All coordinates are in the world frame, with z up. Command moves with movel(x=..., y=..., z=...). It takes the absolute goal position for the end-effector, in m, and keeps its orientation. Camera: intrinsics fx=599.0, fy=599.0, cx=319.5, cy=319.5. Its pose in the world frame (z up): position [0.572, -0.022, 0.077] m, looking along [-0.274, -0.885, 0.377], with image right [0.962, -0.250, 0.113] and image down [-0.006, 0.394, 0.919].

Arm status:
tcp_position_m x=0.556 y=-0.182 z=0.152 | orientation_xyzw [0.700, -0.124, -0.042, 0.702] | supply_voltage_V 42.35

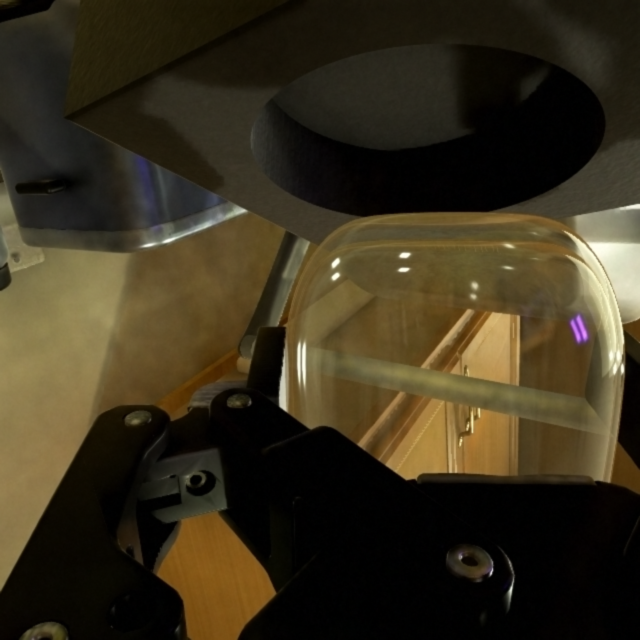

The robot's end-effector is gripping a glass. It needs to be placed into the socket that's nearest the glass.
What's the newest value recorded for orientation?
[0.700, -0.124, -0.042, 0.702]
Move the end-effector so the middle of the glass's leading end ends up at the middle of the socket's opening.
movel(x=0.549, y=-0.185, z=0.136)
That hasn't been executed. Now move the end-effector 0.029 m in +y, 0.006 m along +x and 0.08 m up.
movel(x=0.562, y=-0.153, z=0.232)
